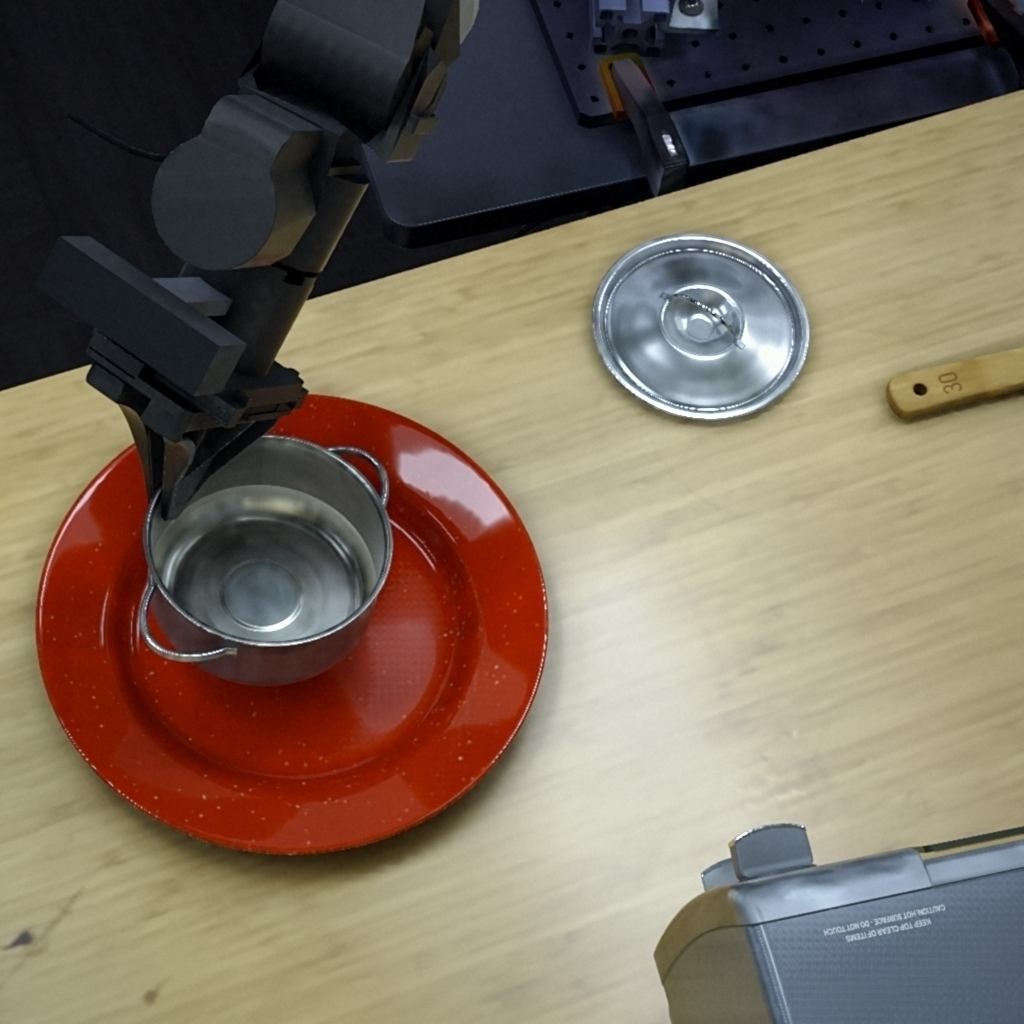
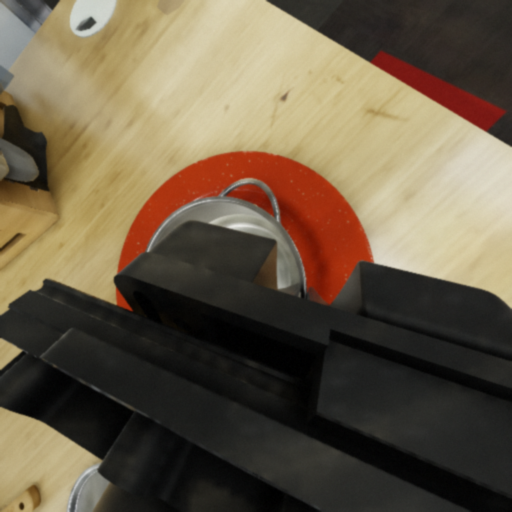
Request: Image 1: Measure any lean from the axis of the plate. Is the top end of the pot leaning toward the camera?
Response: No

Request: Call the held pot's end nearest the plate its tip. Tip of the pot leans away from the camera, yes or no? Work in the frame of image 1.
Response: No

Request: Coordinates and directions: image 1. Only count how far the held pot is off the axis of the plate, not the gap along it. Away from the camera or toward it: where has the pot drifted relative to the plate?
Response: Away from it

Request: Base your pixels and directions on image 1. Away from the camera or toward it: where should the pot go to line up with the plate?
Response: Toward it

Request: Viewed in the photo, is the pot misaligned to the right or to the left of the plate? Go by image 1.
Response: Left

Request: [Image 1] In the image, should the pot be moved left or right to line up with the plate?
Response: Right

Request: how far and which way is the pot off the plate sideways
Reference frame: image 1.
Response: 16.2 mm left

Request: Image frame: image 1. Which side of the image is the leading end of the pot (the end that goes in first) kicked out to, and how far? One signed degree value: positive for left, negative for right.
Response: 4.2°
